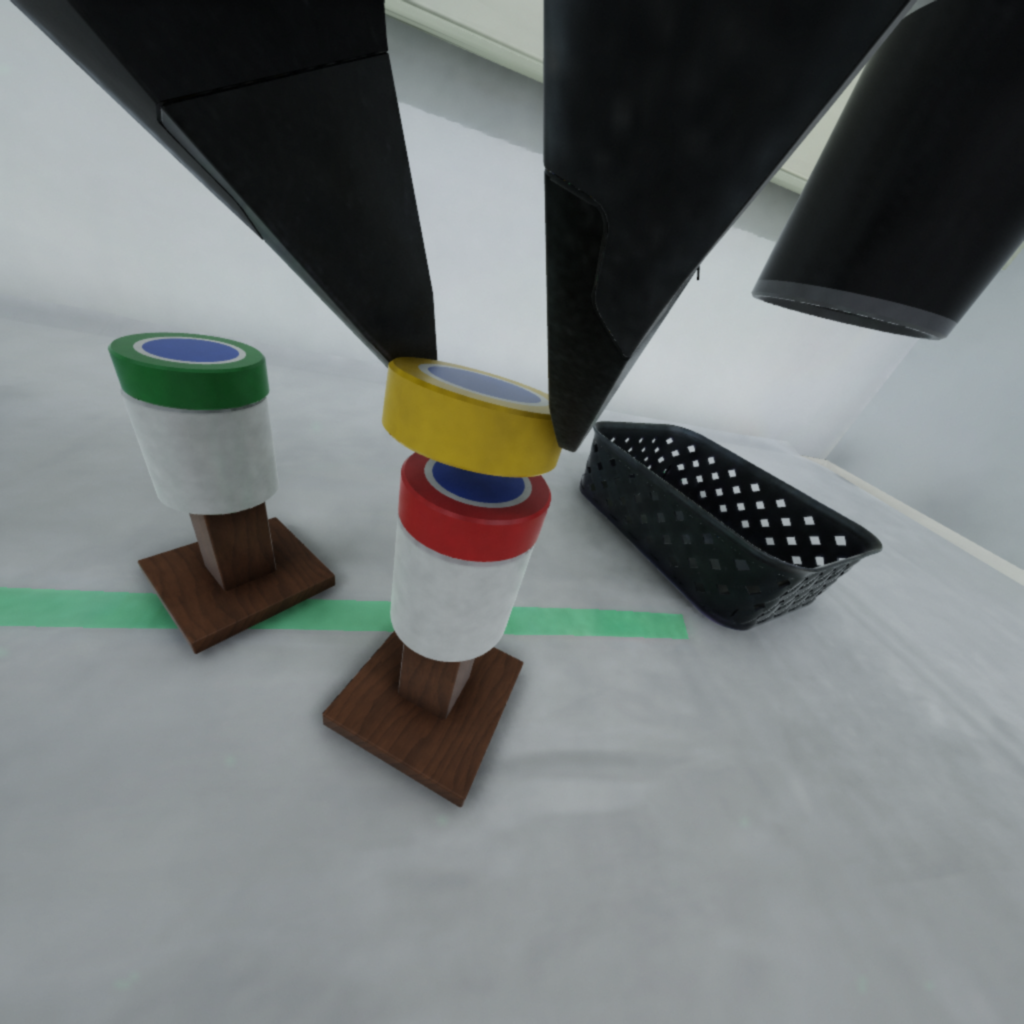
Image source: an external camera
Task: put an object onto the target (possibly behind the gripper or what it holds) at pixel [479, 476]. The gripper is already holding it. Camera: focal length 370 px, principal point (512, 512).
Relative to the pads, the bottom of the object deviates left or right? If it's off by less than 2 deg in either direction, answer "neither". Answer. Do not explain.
neither
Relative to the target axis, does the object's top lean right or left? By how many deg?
Right, 2 deg
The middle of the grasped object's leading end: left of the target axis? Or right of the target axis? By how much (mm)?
Left, 3 mm
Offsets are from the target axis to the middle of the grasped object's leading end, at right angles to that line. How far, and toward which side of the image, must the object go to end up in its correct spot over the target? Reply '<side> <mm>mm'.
right 3mm
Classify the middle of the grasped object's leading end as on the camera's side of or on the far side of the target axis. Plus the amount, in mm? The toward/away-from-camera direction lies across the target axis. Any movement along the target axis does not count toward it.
Camera's side, 7 mm
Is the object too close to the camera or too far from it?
Too close
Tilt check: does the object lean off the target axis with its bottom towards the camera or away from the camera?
Towards
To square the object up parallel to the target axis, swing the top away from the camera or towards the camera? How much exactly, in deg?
Towards, 7 deg
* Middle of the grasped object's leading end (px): (472, 440)
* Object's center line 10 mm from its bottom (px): (482, 397)
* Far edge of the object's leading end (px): (477, 419)
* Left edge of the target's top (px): (402, 460)
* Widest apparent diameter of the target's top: 154 px
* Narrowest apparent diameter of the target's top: 74 px
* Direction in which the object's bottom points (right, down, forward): [-0.27, 0.86, 0.43]
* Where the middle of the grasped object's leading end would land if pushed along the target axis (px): (464, 486)
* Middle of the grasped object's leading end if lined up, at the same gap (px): (488, 432)
